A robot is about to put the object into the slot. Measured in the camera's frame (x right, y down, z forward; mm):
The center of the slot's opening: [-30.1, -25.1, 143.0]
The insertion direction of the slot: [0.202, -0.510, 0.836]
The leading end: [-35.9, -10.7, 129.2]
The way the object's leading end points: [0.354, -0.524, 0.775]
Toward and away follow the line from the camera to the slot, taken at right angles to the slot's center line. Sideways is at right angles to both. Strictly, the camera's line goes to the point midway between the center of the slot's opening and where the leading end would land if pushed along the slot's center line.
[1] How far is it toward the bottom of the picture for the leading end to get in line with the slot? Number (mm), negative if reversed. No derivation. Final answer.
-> -2.5
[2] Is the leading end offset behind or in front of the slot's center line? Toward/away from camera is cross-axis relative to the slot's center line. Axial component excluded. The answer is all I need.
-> Behind
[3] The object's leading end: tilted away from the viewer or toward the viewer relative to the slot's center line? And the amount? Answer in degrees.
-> Toward, 8°
